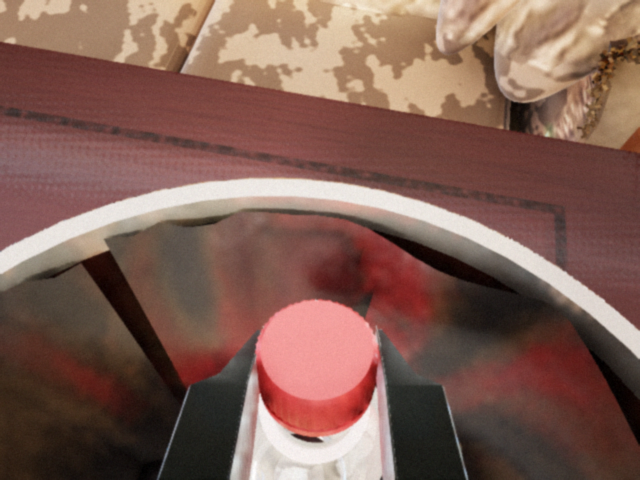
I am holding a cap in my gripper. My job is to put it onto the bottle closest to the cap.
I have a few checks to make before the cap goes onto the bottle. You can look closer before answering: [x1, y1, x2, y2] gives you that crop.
[200, 220, 460, 480]
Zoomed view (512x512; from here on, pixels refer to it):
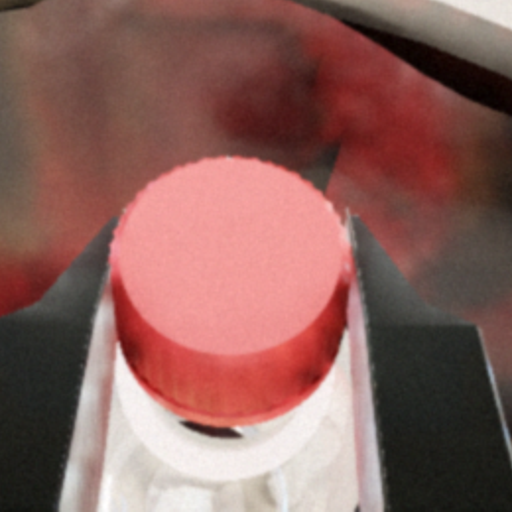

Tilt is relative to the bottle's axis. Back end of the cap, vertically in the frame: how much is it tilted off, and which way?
12°, up

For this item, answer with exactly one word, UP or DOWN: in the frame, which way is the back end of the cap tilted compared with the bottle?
UP

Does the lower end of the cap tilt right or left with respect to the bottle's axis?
Right

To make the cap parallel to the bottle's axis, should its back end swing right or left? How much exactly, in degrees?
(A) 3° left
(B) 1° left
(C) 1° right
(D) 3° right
D

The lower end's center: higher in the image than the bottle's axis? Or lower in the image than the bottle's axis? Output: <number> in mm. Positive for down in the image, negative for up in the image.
-2

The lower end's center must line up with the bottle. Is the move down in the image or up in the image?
Down

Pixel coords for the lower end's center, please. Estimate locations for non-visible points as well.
(230, 315)

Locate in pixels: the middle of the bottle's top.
(225, 361)

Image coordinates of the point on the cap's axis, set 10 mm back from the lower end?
(230, 279)

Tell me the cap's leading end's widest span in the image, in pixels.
226 px

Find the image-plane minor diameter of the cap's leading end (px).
209 px

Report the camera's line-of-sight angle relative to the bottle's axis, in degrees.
13°

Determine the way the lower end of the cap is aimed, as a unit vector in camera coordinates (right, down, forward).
[0.00, 0.65, 0.76]

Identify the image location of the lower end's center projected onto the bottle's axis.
(231, 332)

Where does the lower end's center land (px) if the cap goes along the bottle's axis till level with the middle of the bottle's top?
(224, 345)

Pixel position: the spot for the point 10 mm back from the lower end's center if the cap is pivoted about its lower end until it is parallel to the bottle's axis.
(234, 294)
